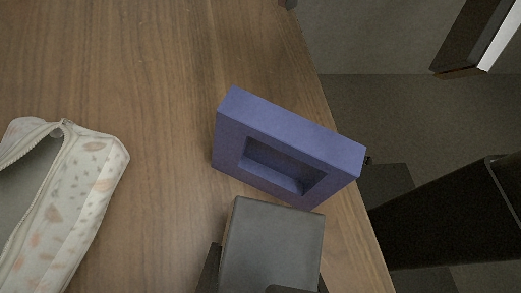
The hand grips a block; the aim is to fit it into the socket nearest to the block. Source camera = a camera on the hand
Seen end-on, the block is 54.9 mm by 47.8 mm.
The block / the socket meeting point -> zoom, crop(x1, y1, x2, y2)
crop(110, 23, 380, 293)
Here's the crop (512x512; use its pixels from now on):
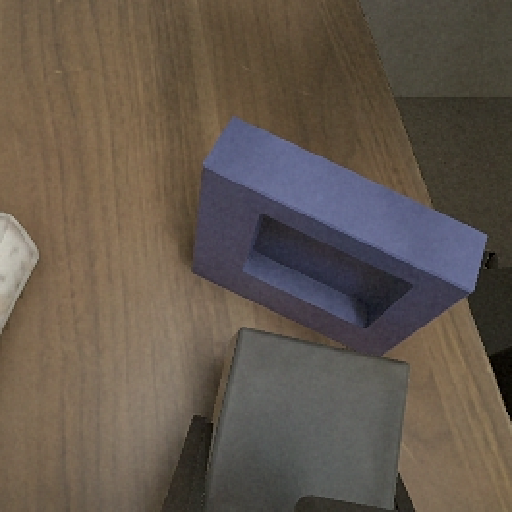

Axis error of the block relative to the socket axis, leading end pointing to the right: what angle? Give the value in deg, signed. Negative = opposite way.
-12.0

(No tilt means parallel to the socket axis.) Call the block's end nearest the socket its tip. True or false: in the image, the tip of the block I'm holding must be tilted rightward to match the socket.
True

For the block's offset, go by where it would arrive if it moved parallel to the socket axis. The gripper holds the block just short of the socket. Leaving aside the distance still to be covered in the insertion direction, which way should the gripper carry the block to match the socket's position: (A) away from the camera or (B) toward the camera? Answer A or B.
B

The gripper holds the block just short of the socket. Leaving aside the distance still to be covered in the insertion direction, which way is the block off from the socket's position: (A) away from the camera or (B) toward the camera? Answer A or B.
A

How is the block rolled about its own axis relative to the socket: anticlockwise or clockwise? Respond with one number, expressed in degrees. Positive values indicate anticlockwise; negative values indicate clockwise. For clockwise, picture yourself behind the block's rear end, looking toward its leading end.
-1.6

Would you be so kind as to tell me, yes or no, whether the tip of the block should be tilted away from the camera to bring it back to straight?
Yes

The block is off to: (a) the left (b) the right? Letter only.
b

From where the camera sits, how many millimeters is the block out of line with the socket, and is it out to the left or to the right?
7 mm, to the right

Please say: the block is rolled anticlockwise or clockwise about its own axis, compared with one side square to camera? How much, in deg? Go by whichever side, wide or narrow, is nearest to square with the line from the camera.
11.3° clockwise
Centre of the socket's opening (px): x=318, y=277
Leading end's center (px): x=311, y=348
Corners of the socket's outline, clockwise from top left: x=260, y=212, x=414, y=285, x=365, y=329, x=241, y=271
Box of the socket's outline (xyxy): [241, 212, 414, 329]
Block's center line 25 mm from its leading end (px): x=298, y=423
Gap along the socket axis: 25 mm
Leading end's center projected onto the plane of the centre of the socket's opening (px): x=334, y=289
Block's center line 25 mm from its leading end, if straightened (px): x=284, y=417
